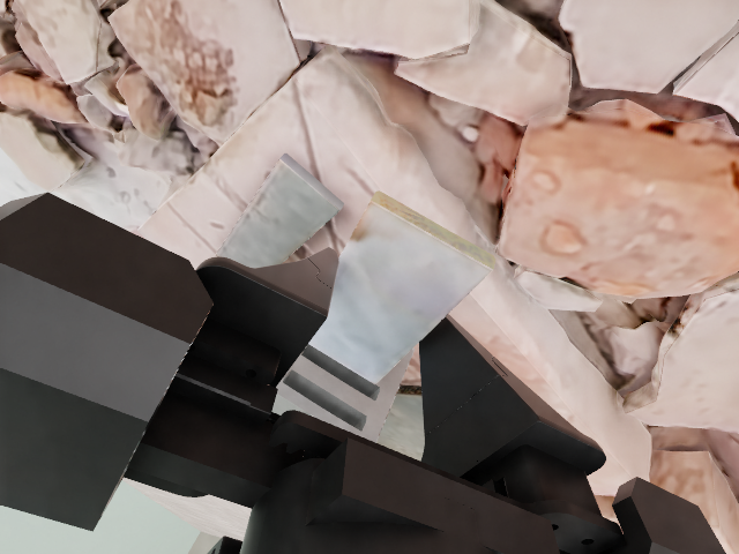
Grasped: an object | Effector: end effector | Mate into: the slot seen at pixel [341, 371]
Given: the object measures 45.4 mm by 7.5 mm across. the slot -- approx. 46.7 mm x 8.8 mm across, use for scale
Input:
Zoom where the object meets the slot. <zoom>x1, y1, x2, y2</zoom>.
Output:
<zoom>200, 170, 460, 430</zoom>
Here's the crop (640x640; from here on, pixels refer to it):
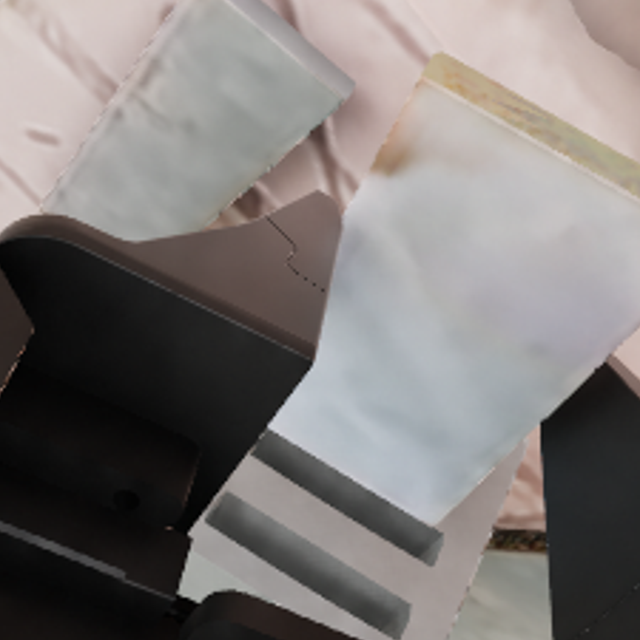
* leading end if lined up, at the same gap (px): [380, 458]
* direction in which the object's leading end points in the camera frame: [-0.35, 0.54, 0.77]
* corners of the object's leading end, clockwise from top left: [252, 383], [445, 499], [431, 528], [234, 410]

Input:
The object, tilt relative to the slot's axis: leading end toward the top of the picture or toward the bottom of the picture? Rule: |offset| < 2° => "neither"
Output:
neither

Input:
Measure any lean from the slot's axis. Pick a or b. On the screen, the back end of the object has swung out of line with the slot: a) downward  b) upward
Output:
a
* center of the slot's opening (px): [348, 495]
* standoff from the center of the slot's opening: 19.7 mm

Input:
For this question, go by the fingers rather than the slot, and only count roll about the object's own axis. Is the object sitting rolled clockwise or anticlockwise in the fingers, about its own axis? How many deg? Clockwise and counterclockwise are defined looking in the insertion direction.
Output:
clockwise, 11°
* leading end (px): [341, 455]
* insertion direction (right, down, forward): [-0.37, 0.56, 0.74]
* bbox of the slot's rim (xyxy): [246, 423, 447, 569]
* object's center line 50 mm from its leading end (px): [433, 334]
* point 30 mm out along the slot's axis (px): [398, 436]
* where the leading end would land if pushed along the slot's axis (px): [312, 494]
